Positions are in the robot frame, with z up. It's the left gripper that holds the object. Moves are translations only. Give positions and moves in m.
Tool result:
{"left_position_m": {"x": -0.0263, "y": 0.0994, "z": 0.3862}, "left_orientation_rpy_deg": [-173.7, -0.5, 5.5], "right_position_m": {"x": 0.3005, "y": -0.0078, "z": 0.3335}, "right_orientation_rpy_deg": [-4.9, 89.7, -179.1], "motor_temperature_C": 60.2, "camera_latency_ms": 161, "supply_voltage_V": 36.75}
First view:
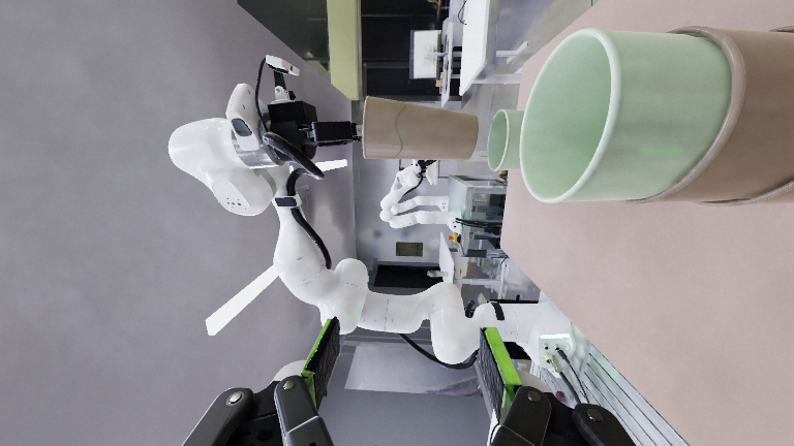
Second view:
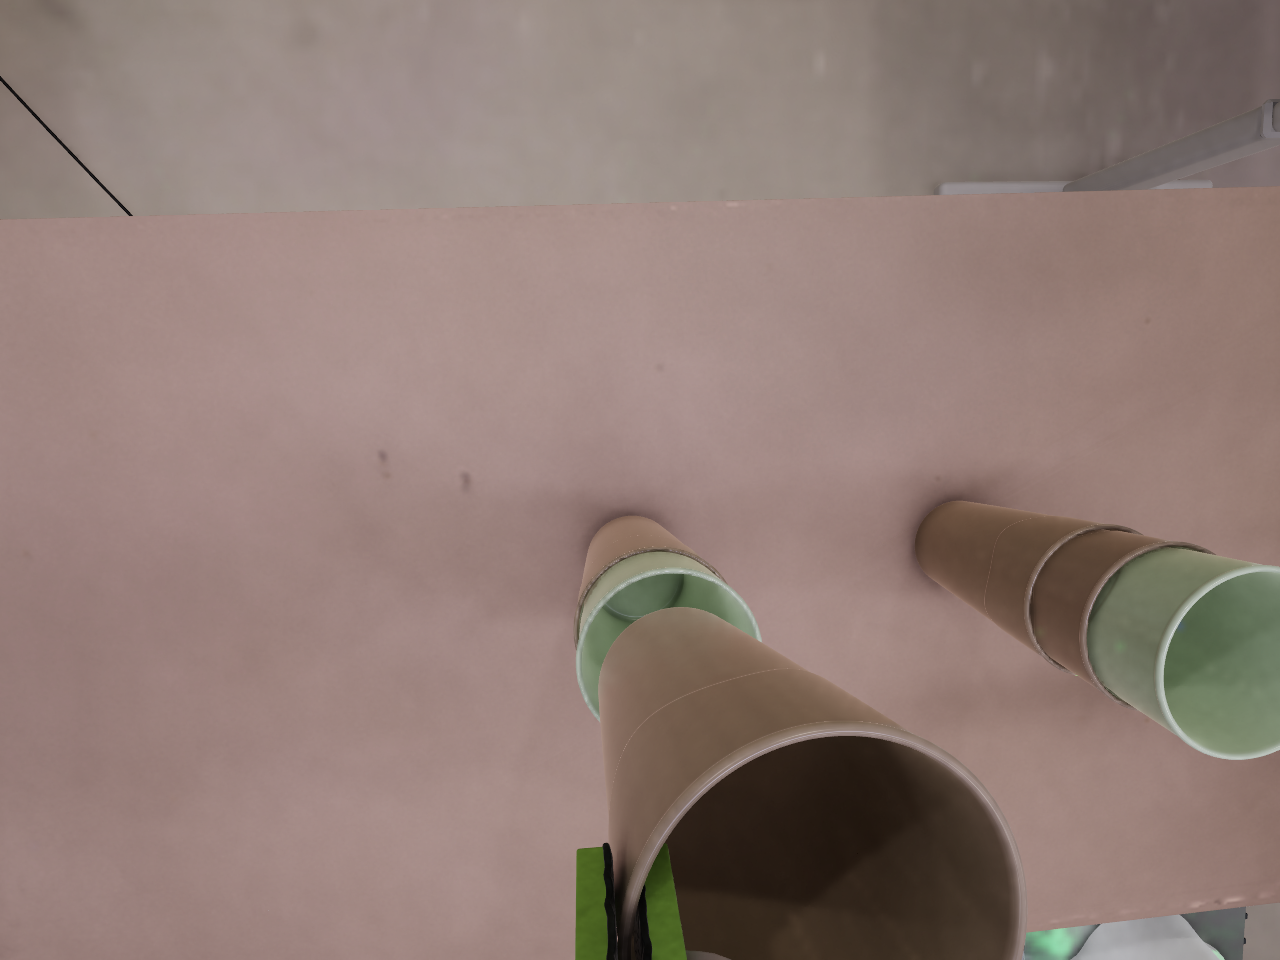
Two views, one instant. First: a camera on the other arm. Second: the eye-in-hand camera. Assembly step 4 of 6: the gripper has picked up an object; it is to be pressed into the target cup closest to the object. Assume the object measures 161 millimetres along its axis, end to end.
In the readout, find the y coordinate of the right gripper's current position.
-0.0078
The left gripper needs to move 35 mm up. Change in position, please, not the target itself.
{"x": 0.0000, "y": 0.0000, "z": 0.0350}
